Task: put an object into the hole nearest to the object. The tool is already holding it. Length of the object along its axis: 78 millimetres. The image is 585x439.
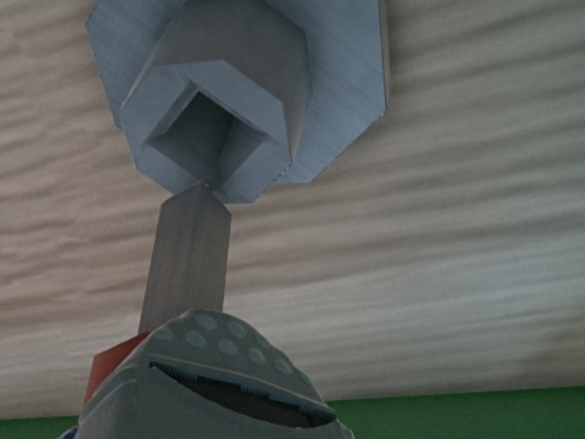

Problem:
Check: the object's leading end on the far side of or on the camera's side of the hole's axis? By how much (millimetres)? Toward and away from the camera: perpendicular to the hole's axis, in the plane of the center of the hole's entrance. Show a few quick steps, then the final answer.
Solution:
Leading end at (197, 201), hole at (204, 138)
Gap along the axis ≈ 3.3 mm
Pushed straight in, it lands at (202, 188)
Its miss has a component of 47.2 px away from the camera
Scale that way ≈ 5.48 px/mm
Offset = 47.2 / 5.48 = 8.6 mm
Final answer: Far side, 8.6 mm
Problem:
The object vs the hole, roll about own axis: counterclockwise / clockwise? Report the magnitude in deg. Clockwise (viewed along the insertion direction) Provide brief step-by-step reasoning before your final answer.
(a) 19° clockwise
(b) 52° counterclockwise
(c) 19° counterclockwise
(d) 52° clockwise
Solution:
Across its leading end, its midline runs from (178, 211) to (217, 190)
Matched to the hole, that would run from (184, 216) to (211, 185)
So it's rolled about 19° clockwise
Final answer: a
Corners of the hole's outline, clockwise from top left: (192, 85), (263, 135), (215, 186), (148, 141)
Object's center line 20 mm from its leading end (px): (184, 298)
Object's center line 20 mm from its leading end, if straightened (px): (162, 294)
